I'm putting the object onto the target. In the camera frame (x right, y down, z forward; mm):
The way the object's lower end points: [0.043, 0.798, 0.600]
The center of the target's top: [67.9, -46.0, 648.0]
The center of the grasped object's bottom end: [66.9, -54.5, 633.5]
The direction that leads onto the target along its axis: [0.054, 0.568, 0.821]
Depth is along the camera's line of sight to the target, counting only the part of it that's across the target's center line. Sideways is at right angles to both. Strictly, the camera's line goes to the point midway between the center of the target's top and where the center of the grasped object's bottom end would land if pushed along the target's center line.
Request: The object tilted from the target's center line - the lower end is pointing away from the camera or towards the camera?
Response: Towards
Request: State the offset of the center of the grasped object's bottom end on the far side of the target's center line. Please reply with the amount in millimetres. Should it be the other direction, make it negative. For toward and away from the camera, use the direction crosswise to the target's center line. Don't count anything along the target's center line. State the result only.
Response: -1.3
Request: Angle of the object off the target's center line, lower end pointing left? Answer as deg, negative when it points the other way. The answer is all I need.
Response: -1
